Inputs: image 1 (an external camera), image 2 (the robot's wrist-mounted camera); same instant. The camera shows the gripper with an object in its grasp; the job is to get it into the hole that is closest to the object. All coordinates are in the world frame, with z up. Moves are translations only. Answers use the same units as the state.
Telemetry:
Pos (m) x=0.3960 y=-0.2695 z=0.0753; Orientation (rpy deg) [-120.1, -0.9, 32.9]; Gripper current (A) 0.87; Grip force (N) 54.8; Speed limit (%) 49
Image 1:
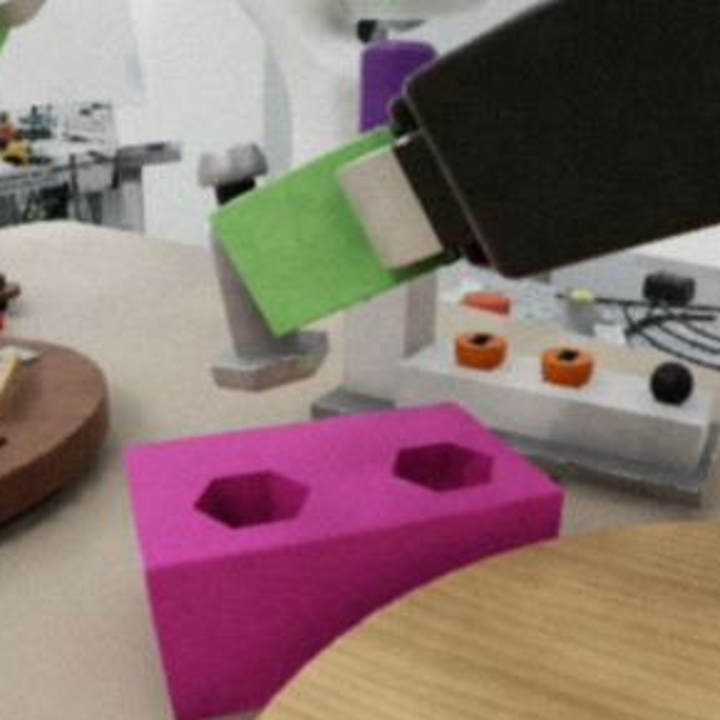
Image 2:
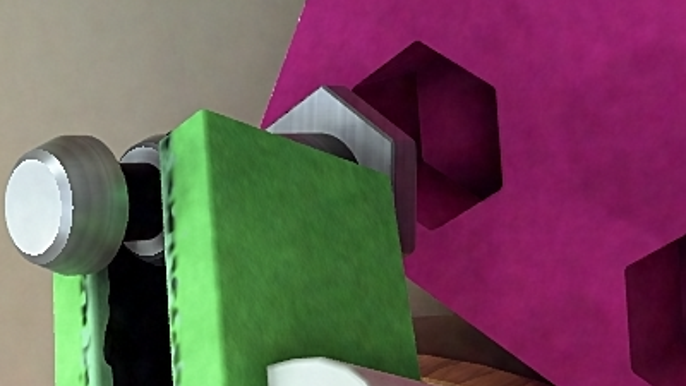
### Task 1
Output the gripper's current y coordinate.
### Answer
-0.2695 m
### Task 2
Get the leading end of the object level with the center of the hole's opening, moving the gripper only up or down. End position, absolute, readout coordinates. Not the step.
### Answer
x=0.3960 y=-0.2695 z=0.0519
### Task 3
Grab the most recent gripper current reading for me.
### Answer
0.87 A
